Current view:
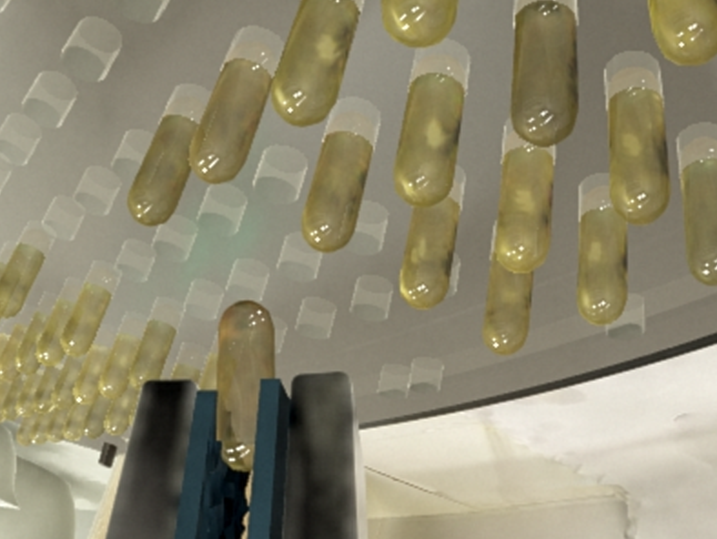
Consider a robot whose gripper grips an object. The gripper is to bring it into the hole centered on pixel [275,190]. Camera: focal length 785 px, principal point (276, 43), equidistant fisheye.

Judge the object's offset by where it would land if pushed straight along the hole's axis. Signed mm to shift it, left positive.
0.8 mm

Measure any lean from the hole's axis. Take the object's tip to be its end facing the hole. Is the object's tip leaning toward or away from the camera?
It's leaning away from the camera.

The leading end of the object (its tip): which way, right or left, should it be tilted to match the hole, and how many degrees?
Right, 15°

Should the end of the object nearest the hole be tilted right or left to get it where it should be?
right

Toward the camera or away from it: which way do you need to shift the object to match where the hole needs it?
Away

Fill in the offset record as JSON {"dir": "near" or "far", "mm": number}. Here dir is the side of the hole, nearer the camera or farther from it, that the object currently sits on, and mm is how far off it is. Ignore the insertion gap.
{"dir": "near", "mm": 8.4}

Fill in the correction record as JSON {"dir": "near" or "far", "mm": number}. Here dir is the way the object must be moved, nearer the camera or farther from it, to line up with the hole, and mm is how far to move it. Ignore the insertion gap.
{"dir": "far", "mm": 8.4}
